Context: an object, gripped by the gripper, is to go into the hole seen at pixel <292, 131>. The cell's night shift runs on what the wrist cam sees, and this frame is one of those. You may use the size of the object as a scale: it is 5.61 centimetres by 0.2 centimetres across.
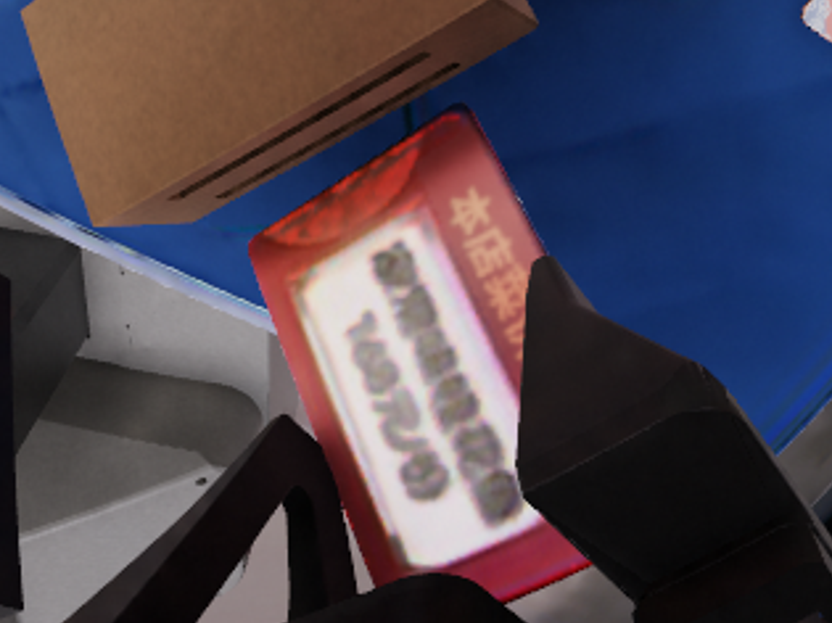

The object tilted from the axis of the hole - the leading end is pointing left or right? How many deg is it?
Right, 1 deg
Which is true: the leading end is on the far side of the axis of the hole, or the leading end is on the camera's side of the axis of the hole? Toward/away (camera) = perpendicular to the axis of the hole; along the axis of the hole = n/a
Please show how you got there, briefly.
Leading end at (350, 174), hole at (292, 131)
Gap along the axis ≈ 8.1 mm
Pushed straight in, it lands at (334, 138)
Its miss has a component of 23.4 px away from the camera
Scale that way ≈ 1.23 px/mm
Offset = 23.4 / 1.23 = 19.0 mm
Answer: Far side
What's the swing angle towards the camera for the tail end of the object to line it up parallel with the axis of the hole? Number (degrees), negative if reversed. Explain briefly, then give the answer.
If it were straight, the object would be seen about 79° from end-on
It's seen about 63° from end-on
Its tail end leans 79 - 63 = 16° towards the camera, so its leading end points away from the camera
Answer: -16
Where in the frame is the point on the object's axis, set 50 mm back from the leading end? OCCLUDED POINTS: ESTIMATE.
(449, 398)
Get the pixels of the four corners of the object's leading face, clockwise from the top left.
(246, 239), (459, 98), (463, 101), (251, 241)
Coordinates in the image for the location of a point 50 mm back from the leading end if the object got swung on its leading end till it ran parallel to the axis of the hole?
(456, 401)
